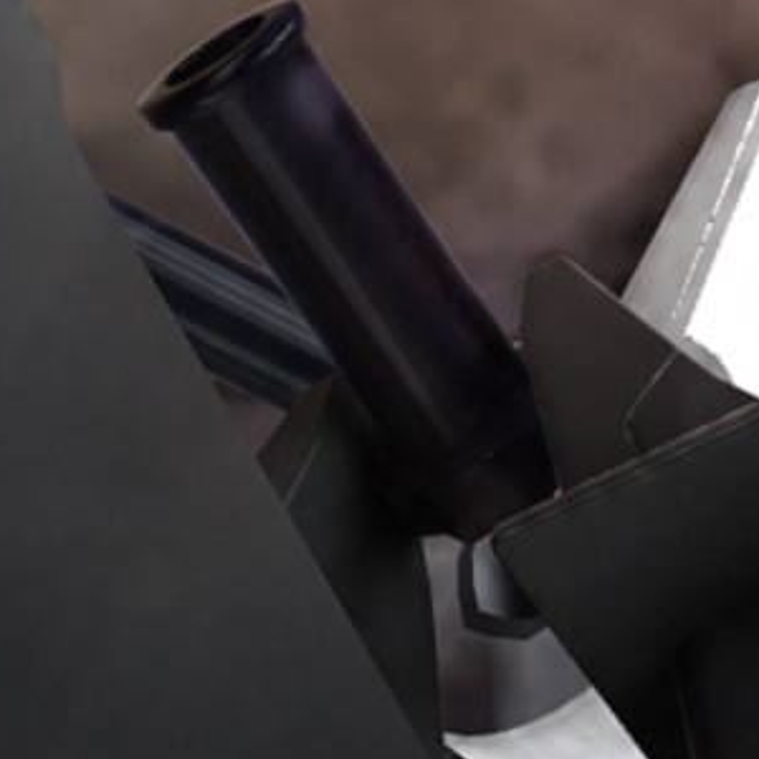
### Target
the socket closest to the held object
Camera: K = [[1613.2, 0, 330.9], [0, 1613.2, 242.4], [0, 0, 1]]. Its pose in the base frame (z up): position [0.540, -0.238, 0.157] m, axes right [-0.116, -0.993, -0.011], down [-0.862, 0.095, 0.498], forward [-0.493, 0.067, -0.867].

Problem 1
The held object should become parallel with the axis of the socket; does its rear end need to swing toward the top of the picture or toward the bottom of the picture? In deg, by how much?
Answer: Down, 14°

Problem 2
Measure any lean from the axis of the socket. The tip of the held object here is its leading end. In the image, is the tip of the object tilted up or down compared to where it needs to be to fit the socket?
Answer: down

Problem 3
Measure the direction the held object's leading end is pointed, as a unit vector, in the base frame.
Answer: [-0.89, -0.45, 0.11]

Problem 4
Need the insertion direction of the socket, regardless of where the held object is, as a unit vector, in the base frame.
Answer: [-0.77, -0.64, 0.00]

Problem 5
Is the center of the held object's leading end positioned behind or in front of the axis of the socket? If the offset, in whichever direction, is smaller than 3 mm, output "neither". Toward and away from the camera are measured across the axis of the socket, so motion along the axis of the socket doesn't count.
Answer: In front

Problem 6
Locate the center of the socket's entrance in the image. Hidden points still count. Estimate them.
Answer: (551, 522)

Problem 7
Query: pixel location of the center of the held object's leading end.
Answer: (507, 472)

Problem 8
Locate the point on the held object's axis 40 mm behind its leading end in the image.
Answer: (255, 111)

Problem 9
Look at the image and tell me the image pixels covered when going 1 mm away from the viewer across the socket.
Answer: 5.8

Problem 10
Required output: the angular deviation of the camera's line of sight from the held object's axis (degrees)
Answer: 62°

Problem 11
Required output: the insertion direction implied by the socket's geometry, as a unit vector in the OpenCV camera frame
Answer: [0.72, 0.60, 0.34]

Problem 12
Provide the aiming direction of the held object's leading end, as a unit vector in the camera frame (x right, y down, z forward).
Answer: [0.54, 0.78, 0.31]

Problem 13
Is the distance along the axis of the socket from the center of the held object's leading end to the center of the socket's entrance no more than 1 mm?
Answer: No

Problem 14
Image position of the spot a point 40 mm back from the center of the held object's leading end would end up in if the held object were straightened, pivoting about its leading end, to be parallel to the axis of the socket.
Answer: (166, 197)

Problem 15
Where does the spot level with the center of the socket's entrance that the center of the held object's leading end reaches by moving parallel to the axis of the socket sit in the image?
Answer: (581, 532)

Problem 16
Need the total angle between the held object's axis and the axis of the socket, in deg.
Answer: 14°
